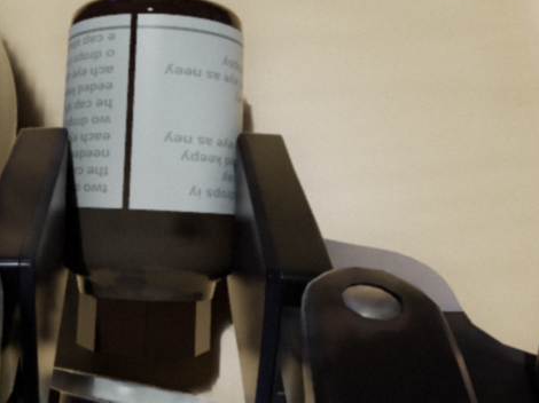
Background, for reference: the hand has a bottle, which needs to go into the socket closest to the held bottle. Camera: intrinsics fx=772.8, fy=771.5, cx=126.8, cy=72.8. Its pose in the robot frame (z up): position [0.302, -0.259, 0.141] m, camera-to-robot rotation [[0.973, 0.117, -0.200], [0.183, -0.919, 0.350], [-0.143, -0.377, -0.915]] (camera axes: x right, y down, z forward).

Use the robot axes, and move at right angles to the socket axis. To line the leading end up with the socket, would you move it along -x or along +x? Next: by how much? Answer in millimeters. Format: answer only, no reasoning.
1 mm -x
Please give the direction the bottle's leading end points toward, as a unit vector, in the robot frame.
[0.11, -0.98, -0.19]
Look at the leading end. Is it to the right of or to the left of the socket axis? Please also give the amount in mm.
0 mm
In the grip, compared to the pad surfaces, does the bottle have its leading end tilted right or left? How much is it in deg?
1° left
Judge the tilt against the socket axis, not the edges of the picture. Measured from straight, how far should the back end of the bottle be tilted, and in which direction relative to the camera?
10°, away from the camera
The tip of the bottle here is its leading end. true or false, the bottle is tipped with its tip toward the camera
false
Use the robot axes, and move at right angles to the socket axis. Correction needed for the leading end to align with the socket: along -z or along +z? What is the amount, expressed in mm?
4 mm -z
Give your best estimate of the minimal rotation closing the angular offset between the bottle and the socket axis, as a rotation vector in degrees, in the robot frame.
[-11, 0, -6]
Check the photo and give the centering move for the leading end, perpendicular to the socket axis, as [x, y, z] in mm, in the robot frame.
[-0.7, 0.0, -4.0]
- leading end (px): [143, 346]
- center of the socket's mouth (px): [135, 383]
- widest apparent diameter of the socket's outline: 134 px
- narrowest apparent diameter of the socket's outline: 2 px
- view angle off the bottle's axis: 82°
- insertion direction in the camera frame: [-0.18, 0.92, -0.36]
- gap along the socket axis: 5 mm
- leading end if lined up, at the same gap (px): [141, 347]
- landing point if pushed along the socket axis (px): [136, 384]
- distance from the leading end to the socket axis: 4 mm
